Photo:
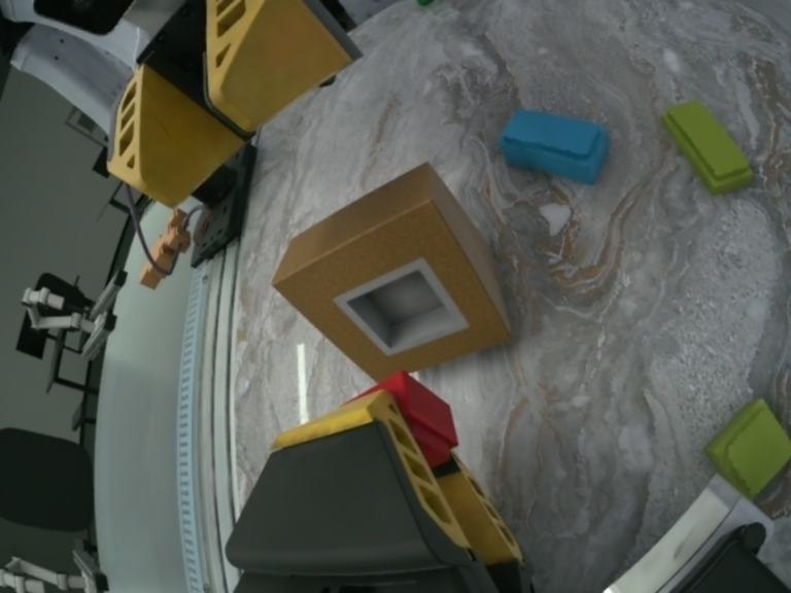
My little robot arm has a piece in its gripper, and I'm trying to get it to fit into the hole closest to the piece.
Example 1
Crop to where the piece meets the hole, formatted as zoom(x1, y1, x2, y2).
zoom(280, 190, 520, 430)
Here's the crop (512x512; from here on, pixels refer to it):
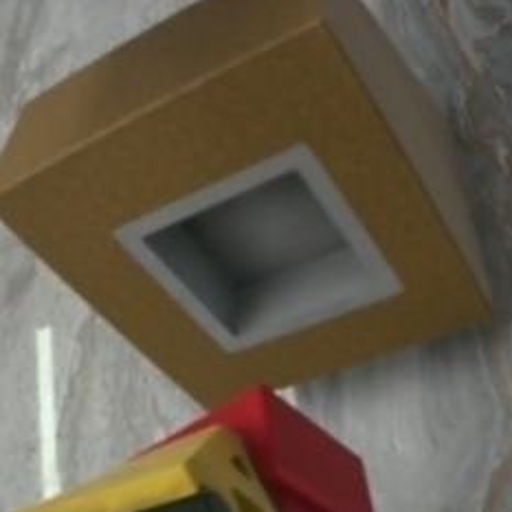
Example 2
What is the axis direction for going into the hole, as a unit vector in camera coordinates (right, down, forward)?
[0.05, -0.67, 0.74]
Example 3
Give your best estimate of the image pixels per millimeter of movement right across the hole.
4.9
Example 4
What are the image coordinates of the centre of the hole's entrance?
[262, 262]
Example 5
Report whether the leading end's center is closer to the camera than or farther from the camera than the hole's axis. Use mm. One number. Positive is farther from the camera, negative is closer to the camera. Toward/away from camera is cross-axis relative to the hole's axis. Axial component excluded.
14.4
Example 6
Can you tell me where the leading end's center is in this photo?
[247, 461]
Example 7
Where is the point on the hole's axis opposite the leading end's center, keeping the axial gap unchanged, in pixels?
[255, 420]
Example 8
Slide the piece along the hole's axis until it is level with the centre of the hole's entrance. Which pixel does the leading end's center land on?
[255, 309]
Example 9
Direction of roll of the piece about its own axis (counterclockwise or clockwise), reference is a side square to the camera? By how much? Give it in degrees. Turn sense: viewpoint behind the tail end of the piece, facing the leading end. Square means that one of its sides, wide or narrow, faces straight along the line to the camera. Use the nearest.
counterclockwise, 35.4°
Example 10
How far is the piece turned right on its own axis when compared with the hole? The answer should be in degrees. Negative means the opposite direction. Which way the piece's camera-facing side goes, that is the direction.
-7.0
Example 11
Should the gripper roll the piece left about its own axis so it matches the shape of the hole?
no
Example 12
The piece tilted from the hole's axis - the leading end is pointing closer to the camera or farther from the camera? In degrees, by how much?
farther, 6.5°
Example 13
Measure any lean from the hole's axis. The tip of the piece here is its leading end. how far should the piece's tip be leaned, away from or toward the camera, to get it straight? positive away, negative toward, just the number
-6.5°
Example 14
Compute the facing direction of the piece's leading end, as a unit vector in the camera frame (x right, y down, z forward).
[-0.08, -0.59, 0.81]
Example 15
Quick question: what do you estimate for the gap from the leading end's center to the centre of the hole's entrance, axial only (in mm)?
37.7 mm
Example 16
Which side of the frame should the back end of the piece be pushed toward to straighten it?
Left
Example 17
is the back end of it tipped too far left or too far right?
right
